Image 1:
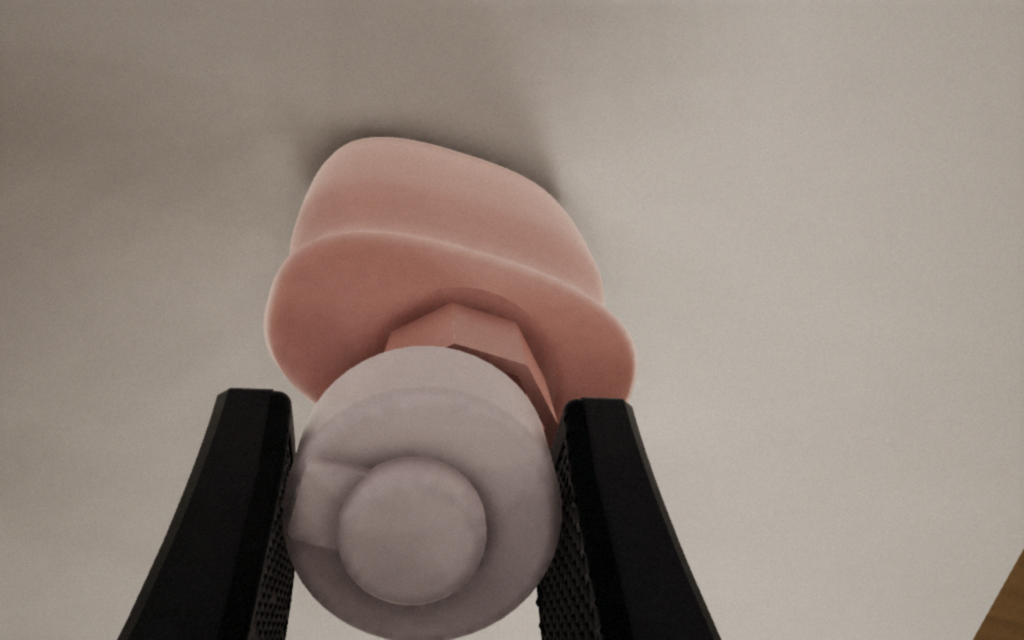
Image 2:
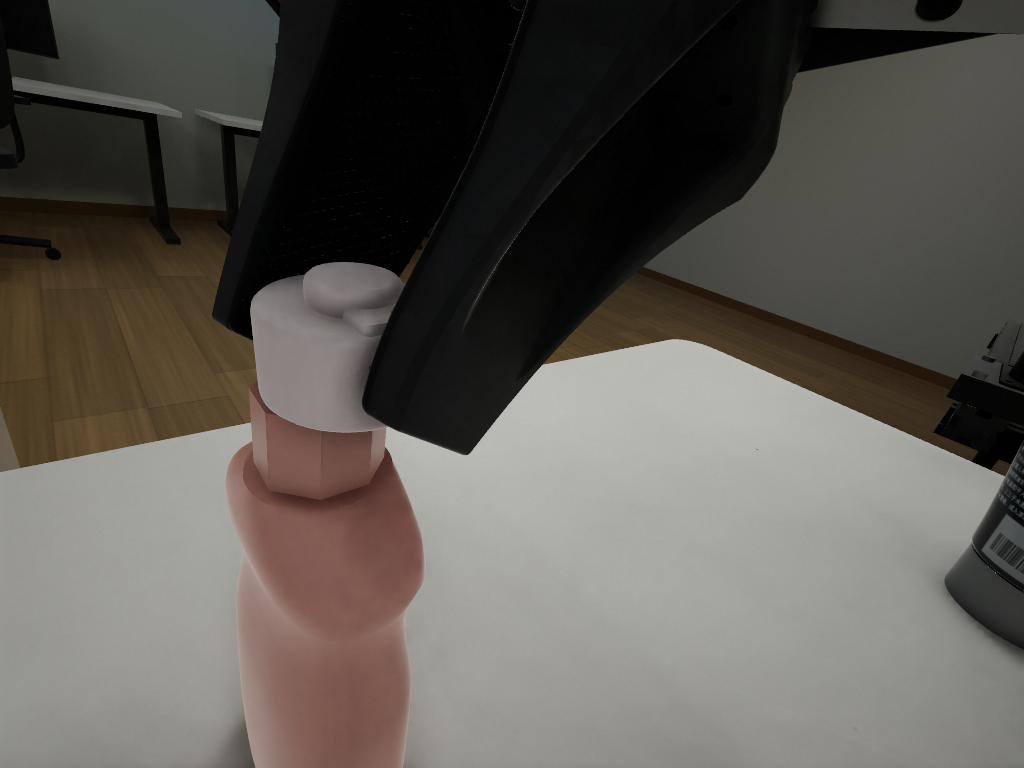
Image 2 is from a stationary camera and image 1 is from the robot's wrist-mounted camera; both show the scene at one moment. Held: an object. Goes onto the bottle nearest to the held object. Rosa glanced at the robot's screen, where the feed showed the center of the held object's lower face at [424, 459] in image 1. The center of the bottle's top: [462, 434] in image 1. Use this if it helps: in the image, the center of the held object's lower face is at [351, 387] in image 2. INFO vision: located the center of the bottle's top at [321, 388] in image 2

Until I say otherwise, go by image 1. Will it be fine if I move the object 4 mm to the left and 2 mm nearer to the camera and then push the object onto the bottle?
No. That move goes the wrong way. Tilt the object's rear end 3 degrees further from the camera, pivoting on its leading end. Move the object 4 mm to the right and 2 mm nearer to the camera. Then slide it straight on.
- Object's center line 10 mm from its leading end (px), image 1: [423, 502]
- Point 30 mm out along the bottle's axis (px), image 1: [475, 605]
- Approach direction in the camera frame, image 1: [-0.08, -0.32, 0.94]
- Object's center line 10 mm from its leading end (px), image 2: [351, 328]
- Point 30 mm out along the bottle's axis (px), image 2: [324, 183]
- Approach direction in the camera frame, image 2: [-0.19, 0.88, 0.44]
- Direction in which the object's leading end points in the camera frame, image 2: [-0.16, 0.86, 0.48]
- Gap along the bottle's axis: 1 mm
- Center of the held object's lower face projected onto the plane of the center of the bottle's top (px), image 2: [351, 393]
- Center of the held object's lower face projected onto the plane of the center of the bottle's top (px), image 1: [424, 455]
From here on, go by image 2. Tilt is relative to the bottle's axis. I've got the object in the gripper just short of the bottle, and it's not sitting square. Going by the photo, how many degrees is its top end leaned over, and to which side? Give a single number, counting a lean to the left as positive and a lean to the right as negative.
2°
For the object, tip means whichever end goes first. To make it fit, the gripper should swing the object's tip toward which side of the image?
Left
